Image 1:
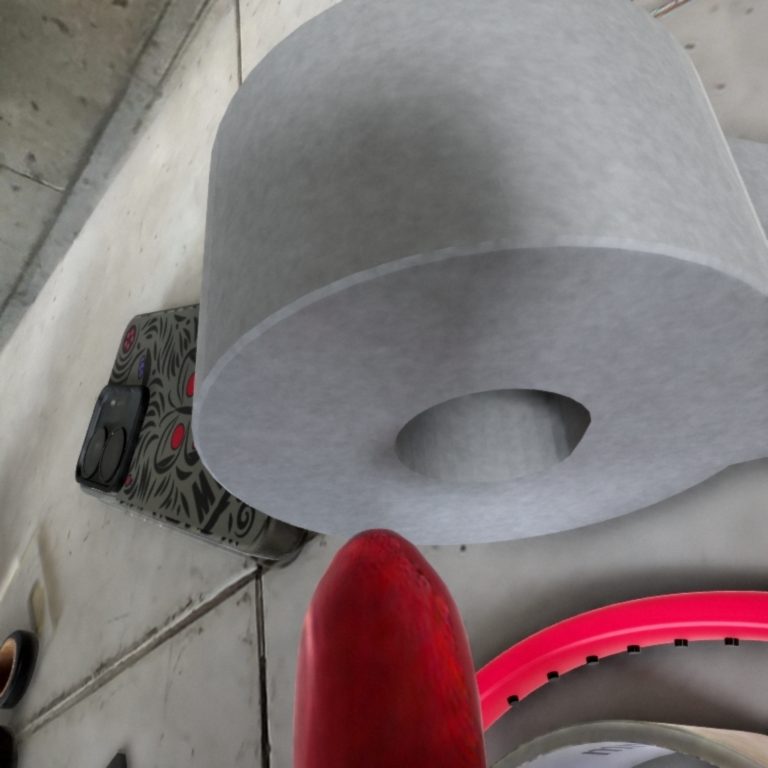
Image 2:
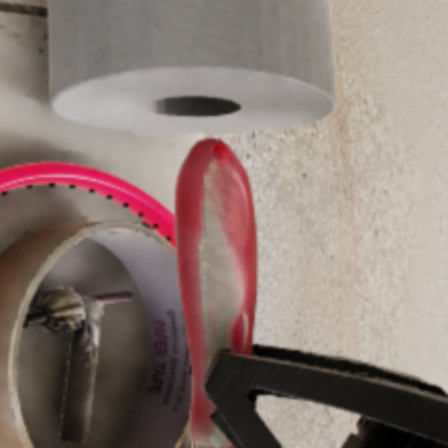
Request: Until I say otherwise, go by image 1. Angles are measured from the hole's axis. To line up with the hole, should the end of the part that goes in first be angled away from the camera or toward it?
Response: toward
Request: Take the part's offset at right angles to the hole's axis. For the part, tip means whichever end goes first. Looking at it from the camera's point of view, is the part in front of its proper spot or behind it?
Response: front
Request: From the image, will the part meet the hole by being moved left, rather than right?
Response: No
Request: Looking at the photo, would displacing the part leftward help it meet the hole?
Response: No
